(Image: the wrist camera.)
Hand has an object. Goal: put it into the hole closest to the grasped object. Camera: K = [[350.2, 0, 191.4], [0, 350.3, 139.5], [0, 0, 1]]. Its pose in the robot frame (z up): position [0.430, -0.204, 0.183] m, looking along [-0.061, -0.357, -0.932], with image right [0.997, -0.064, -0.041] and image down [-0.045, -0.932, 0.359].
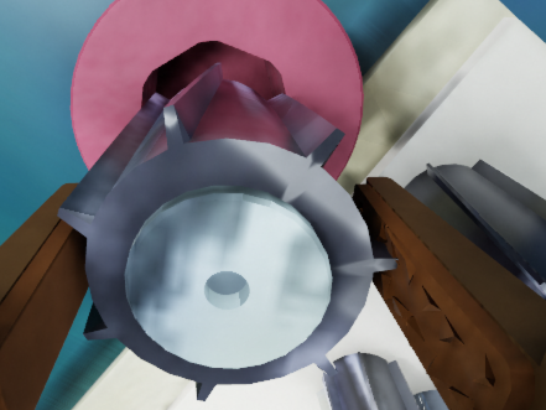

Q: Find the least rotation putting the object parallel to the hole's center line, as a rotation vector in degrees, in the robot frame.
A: [5, 0, 0]
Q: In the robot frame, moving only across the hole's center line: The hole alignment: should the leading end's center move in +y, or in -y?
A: +y
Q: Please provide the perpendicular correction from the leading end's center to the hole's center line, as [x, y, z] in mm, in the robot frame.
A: [-0.7, 5.6, 0.0]
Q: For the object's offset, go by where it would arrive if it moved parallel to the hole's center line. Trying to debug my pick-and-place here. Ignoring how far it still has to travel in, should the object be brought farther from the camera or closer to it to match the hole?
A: Closer
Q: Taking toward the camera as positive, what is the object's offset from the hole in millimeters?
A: -5.6 mm
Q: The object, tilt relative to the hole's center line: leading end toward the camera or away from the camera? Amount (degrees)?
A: away, 5.0°
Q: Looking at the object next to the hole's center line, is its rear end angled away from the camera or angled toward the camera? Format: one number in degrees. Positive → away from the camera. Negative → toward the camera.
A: -5.0
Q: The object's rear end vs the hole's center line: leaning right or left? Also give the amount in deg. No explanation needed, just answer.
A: left, 0.2°
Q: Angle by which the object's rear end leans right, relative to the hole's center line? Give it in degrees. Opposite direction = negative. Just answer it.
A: -0.2
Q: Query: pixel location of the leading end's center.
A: [217, 140]
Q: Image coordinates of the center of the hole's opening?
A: [214, 121]
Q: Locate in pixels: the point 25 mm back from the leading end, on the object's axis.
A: [218, 168]
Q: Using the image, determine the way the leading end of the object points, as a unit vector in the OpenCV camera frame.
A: [0.05, -0.28, 0.96]
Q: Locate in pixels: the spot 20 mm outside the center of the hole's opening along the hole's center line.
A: [215, 144]
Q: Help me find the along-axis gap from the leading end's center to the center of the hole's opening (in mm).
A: 2.5 mm
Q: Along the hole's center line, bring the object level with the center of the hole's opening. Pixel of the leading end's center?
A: [216, 137]
